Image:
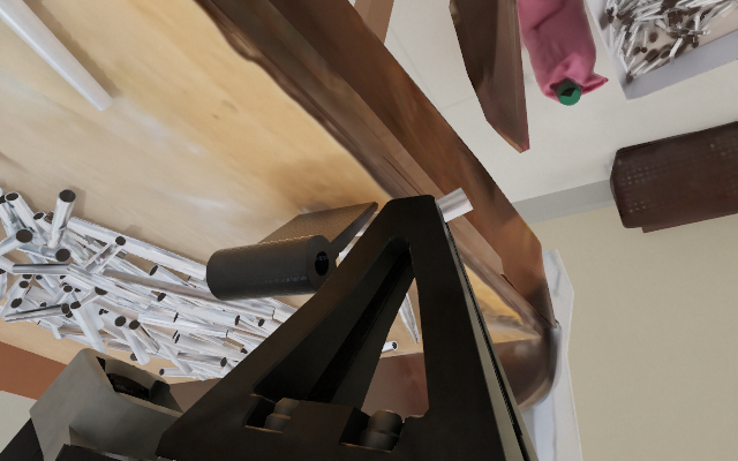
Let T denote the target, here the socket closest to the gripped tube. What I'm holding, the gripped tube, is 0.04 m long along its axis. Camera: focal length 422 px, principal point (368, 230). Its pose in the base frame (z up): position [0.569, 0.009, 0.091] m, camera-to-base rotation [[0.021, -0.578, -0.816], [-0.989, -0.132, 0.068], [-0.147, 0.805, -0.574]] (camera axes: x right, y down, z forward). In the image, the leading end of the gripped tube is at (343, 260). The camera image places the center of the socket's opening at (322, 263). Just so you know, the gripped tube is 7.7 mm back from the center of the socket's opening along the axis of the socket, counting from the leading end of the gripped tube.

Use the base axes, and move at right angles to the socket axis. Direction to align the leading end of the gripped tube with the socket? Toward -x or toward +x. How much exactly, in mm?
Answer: 0 mm
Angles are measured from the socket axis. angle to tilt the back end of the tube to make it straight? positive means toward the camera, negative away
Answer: +11°
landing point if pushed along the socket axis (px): (321, 263)
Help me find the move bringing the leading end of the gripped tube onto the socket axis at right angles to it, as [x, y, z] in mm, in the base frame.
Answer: [-0.4, -0.2, -0.2]
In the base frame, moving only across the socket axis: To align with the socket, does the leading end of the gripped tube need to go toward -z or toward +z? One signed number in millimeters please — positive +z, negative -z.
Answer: 0
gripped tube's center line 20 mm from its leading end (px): (403, 230)
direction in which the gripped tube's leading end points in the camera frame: [-0.87, 0.45, 0.19]
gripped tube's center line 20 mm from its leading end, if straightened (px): (406, 253)
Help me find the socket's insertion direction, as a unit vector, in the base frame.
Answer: [-0.43, 0.90, 0.00]
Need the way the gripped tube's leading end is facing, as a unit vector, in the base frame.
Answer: [-0.44, 0.82, 0.38]
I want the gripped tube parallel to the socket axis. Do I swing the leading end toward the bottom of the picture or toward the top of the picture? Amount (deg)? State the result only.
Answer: 19 deg up
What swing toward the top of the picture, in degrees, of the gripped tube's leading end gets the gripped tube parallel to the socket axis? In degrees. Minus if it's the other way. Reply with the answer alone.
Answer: 19
